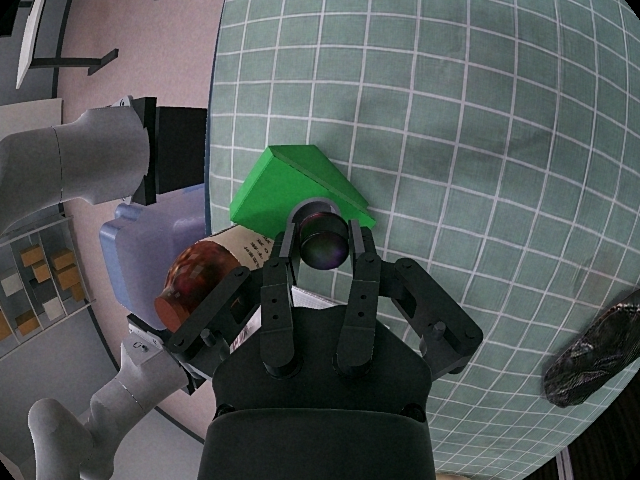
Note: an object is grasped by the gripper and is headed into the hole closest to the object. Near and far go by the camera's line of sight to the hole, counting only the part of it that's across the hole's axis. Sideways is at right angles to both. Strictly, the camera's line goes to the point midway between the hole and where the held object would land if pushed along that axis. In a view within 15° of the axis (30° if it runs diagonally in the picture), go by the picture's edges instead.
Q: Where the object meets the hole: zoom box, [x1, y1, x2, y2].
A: [270, 160, 380, 270]
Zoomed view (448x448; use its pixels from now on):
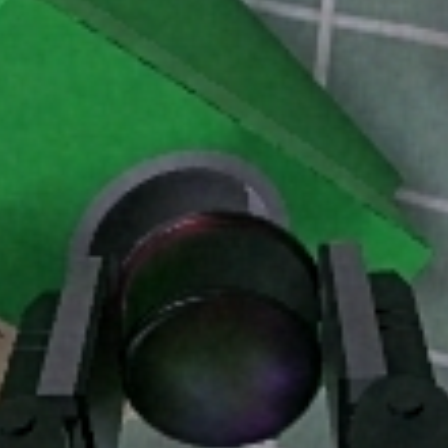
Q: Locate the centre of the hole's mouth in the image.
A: [181, 255]
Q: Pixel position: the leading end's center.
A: [219, 297]
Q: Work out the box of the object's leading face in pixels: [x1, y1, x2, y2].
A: [116, 208, 322, 377]
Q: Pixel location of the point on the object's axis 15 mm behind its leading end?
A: [220, 354]
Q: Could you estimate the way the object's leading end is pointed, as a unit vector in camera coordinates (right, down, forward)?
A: [0.01, -0.59, 0.80]
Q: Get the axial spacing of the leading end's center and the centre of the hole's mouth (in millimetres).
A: 24
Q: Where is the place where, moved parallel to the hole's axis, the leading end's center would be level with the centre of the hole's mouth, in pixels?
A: [177, 226]
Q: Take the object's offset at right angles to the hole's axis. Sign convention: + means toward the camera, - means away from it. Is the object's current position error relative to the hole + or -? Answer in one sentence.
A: The error is +.
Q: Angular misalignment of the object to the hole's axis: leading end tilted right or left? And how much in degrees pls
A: 16.9 deg right
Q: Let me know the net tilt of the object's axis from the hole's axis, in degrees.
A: 18.3
